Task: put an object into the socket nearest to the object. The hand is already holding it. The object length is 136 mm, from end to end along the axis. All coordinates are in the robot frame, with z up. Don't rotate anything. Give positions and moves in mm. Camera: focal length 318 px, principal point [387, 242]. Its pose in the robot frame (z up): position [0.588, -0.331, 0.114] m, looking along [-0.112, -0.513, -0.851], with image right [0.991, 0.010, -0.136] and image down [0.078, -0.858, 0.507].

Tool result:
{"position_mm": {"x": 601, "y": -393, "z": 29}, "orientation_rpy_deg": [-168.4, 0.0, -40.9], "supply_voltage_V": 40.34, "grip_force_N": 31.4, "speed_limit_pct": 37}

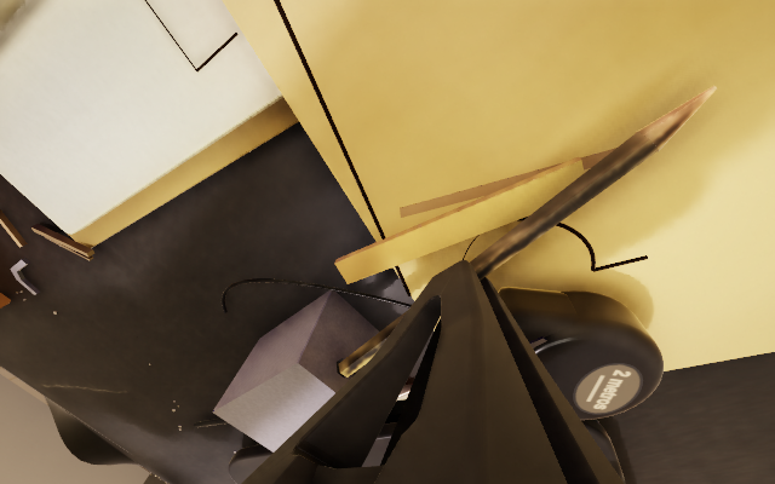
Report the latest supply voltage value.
40.34 V
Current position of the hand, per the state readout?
{"x": 601, "y": -393, "z": 29}
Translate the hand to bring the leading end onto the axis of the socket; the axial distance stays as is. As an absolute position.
{"x": 601, "y": -393, "z": 28}
